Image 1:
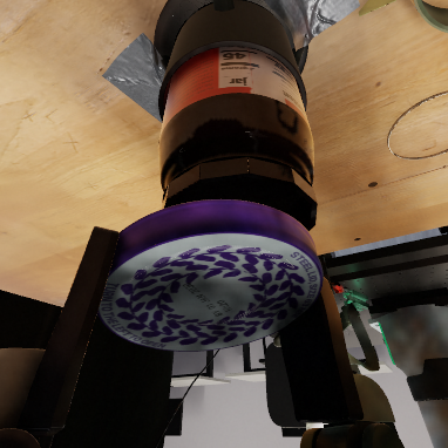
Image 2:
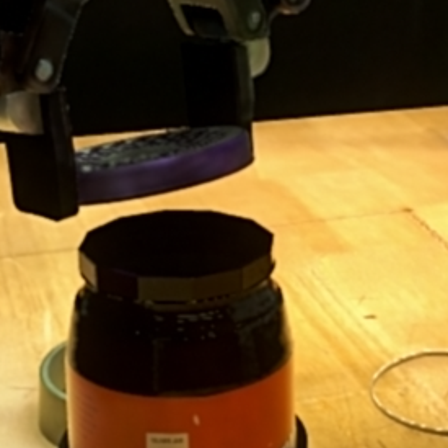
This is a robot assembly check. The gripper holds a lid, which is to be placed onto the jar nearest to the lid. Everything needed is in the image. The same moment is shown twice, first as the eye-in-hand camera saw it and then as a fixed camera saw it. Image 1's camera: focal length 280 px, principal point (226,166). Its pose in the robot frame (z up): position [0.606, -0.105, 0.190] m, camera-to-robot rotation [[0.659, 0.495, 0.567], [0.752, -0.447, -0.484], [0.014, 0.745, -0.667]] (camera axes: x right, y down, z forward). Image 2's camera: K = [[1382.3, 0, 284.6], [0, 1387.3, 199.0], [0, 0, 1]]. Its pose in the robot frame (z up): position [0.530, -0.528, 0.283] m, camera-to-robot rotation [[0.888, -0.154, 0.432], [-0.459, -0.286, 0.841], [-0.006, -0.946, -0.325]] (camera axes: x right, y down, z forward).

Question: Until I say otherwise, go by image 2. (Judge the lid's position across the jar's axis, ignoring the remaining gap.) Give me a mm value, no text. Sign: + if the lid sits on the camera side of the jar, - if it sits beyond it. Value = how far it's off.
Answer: 7.2

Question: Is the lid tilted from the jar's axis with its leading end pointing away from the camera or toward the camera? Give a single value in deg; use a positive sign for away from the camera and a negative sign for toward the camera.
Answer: -9.3

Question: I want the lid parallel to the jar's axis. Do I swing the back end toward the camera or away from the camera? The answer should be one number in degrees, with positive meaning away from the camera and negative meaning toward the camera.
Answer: -9.3

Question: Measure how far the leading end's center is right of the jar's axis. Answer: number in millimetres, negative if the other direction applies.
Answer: -9.3

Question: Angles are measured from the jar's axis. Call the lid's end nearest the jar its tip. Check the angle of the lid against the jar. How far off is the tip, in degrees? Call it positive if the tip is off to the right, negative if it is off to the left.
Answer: +8.5°

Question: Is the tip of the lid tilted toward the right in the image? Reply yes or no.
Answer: yes
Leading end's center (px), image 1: (211,275)
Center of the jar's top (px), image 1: (238,223)
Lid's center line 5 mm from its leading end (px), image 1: (212,290)
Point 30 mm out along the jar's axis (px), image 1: (243,308)
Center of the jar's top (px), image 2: (177,241)
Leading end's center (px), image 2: (143,180)
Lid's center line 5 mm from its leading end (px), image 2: (140,163)
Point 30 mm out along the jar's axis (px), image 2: (174,146)
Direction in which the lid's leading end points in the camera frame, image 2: [0.17, 0.97, 0.18]
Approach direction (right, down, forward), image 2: [0.01, 0.95, 0.32]
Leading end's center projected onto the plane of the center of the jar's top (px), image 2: (146,250)
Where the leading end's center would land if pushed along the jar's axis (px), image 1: (212,215)
